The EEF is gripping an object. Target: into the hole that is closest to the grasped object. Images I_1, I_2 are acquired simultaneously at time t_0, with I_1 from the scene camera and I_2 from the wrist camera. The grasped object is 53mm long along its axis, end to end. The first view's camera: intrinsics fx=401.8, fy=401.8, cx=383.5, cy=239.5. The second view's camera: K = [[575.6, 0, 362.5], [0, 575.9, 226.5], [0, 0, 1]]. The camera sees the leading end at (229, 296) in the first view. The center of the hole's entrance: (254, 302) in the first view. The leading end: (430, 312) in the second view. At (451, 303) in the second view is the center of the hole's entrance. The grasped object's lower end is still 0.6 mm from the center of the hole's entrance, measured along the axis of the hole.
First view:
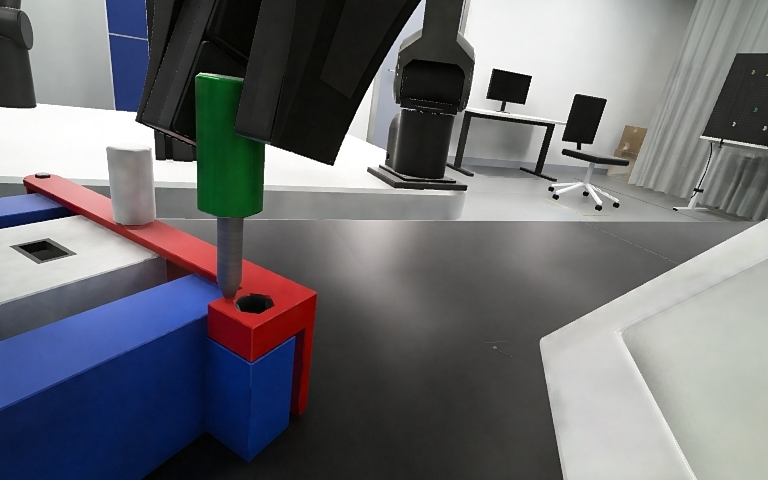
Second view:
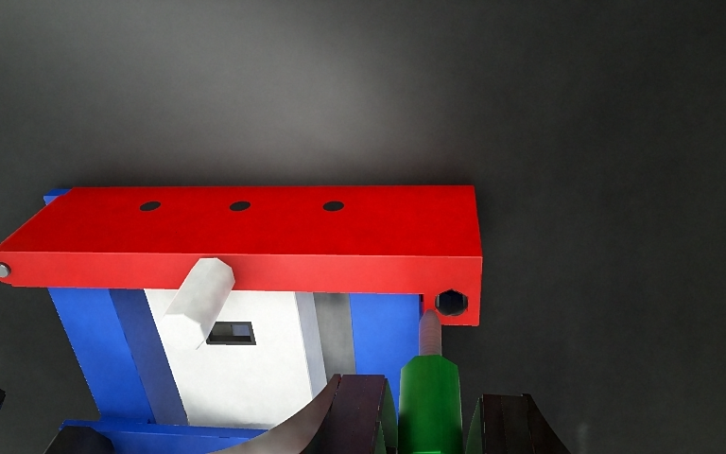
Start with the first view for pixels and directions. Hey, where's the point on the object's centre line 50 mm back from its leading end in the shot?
(232, 93)
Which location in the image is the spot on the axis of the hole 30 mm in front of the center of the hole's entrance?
(257, 190)
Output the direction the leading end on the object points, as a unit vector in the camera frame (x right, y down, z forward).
[-0.15, 0.92, 0.37]
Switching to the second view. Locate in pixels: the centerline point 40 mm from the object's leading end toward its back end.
(430, 425)
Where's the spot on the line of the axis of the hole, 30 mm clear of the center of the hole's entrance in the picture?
(453, 382)
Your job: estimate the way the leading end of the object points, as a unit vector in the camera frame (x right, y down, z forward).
[0.10, -0.51, 0.85]
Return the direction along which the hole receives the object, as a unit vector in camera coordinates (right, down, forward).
[0.11, -0.51, 0.85]
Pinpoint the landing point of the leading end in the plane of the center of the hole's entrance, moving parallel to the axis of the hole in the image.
(430, 311)
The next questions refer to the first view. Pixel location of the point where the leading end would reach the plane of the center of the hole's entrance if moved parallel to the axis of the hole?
(229, 298)
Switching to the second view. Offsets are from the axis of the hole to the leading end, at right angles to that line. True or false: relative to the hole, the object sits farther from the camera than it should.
True
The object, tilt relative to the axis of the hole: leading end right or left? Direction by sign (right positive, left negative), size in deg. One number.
-0.7
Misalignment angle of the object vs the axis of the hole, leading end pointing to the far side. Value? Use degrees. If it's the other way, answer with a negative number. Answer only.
-0.2
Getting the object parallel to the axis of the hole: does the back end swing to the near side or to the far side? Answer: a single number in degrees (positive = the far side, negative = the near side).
-0.2
